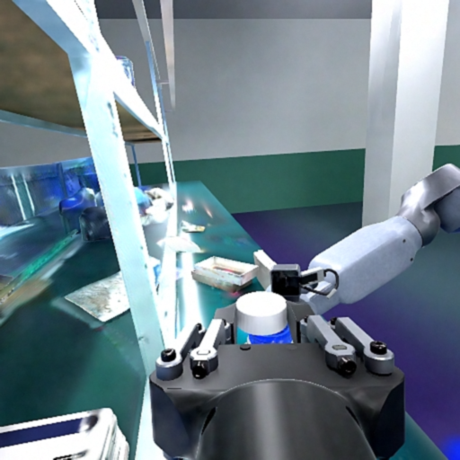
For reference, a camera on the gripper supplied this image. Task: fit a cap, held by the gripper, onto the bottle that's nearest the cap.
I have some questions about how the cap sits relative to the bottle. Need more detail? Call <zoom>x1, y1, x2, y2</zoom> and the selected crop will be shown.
<zoom>200, 270, 320, 390</zoom>
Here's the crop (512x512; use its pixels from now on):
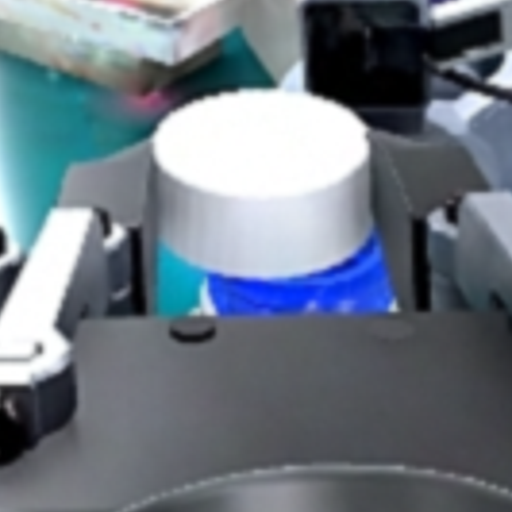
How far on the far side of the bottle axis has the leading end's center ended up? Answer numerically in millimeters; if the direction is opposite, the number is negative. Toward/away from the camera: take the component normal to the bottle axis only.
-2
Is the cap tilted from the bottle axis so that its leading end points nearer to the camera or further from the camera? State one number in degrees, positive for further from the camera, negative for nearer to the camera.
-1
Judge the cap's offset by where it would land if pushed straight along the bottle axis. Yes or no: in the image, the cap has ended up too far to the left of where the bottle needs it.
Yes
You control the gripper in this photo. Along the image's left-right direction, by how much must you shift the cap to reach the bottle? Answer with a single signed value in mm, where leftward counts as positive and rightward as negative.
-6 mm
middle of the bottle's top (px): (299, 234)
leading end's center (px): (263, 218)
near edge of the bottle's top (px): (302, 286)
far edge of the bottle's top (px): (296, 188)
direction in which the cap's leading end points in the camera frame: [0.06, 0.97, 0.23]
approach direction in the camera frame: [0.06, 0.97, 0.25]
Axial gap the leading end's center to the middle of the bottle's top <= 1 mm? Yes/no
no
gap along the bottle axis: 4 mm
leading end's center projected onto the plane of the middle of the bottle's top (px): (264, 240)
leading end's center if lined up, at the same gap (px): (298, 212)
